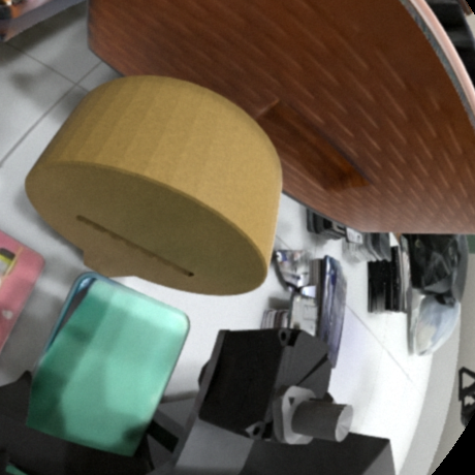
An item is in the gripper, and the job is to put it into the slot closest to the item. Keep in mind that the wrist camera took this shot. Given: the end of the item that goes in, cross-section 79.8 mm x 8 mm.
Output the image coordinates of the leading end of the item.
(140,292)
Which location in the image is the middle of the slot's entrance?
(137,247)
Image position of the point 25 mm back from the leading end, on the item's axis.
(124,330)
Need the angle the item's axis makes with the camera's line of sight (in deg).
81
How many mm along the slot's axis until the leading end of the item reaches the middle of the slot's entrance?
22.9 mm
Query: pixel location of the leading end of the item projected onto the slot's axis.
(122,282)
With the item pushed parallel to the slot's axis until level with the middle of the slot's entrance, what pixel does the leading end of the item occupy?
(154,260)
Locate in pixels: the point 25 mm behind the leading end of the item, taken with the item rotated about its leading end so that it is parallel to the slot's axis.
(124,330)
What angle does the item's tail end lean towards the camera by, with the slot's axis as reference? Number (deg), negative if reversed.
-1
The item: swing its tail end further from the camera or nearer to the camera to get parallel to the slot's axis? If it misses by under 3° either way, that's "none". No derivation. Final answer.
none
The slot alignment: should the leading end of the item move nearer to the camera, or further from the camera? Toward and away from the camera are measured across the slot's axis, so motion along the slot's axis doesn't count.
Nearer
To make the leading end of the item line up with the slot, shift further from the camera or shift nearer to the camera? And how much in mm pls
10.0 mm nearer
